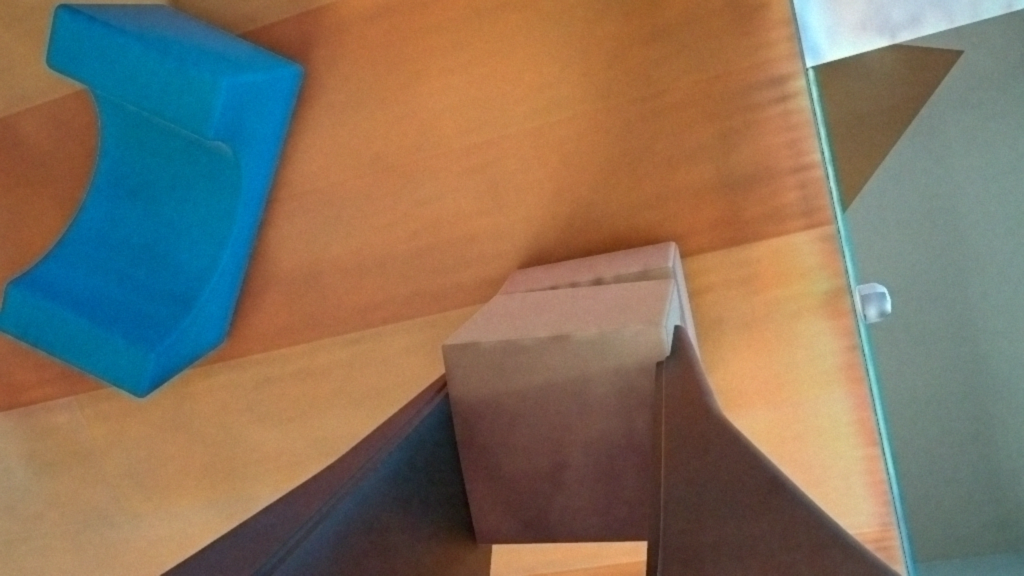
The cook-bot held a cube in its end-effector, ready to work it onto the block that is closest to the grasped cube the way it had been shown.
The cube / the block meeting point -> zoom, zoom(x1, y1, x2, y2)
zoom(400, 216, 760, 576)
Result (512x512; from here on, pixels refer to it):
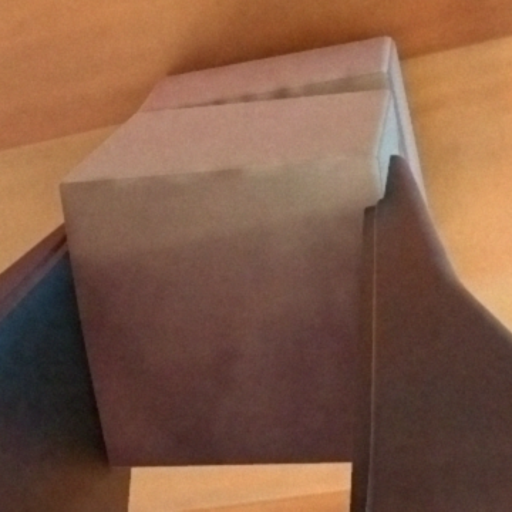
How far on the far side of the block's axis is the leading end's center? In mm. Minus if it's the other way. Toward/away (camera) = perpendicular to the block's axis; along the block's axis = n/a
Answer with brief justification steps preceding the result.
Leading end at (275, 224), block at (283, 209)
Gap along the axis ≈ 4.1 mm
Pushed straight on, it lands at (279, 210)
Its miss has a component of 2.2 px further from the camera
Scale that way ≈ 7.77 px/mm
Offset = 2.2 / 7.77 = 0.3 mm
=> +0.3
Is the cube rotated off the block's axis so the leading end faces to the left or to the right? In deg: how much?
2° right
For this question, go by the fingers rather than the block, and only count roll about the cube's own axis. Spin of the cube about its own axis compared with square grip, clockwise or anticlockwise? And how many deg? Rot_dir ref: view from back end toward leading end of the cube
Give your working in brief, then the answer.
Across its leading end, its midline runs from (150, 232) to (406, 214)
Square in the fingers, that would run from (152, 243) to (404, 203)
So it's rolled about 5° clockwise
=> 5° clockwise
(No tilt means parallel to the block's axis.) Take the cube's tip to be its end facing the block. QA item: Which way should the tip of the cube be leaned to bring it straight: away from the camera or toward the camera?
The tip should be leaned 5° toward the camera.
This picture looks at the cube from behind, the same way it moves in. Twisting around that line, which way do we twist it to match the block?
Counterclockwise.
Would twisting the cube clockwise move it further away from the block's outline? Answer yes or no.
Yes
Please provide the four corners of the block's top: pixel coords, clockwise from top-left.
(128, 114), (390, 67), (438, 304), (186, 335)
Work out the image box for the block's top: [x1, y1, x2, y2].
[128, 67, 438, 335]
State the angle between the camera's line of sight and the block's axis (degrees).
24
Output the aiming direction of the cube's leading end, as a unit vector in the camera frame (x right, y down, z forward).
[0.22, -0.21, 0.95]
